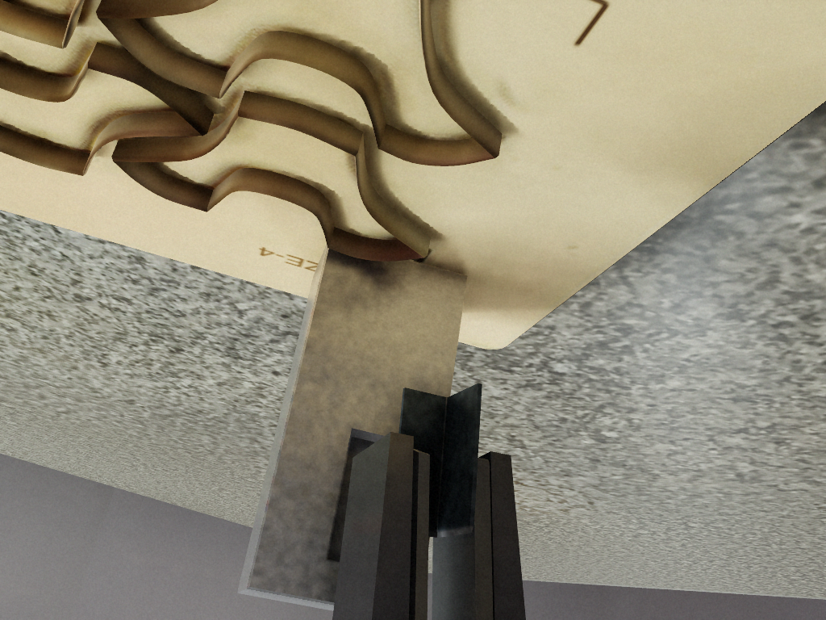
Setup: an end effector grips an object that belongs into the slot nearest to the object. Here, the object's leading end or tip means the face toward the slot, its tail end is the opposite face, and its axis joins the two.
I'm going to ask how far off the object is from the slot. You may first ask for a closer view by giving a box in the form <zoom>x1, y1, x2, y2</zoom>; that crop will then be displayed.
<zoom>230, 310, 540, 620</zoom>
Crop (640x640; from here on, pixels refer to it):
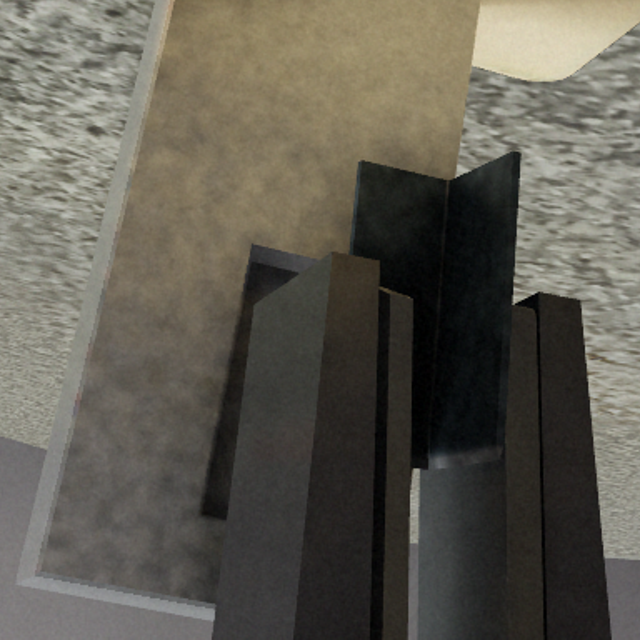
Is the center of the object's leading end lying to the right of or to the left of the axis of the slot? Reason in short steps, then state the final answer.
Leading end at [393, 313], slot at [285, 387]
Gap along the axis ≈ 34.9 mm
Pushed straight in, it lands at [295, 375]
Its miss has a component of 10.2 px to the right
Scale that way ≈ 9.33 px/mm
Offset = 10.2 / 9.33 = 1.1 mm
Final answer: right
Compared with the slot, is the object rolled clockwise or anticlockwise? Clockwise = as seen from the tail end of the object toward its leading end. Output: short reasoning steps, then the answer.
Across its leading end, its midline runs from [380, 463] to [405, 173]
Matched to the slot, that would run from [370, 461] to [414, 175]
So it's rolled about 4° anticlockwise
Final answer: anticlockwise
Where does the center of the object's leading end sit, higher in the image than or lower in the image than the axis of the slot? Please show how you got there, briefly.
Leading end at [393, 313], slot at [285, 387]
Gap along the axis ≈ 34.9 mm
Pushed straight in, it lands at [295, 375]
Its miss has a component of 11.9 px toward the top of the picture
Scale that way ≈ 9.74 px/mm
Offset = 11.9 / 9.74 = 1.2 mm
Final answer: higher
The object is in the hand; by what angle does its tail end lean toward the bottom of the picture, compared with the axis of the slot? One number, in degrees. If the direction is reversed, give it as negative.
1
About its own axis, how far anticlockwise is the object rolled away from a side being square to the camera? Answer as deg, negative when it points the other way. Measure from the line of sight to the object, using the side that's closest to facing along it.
-26
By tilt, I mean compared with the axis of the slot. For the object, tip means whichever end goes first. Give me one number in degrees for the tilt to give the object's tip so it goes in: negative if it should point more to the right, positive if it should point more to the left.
-9°
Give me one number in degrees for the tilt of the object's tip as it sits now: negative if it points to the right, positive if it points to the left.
+9°
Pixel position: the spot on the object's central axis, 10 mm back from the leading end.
[450, 293]
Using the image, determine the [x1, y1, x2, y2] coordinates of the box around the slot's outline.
[198, 243, 364, 539]
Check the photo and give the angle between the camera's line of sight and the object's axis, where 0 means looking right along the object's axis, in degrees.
28
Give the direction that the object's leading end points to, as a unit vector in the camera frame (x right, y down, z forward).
[-0.44, 0.32, 0.84]
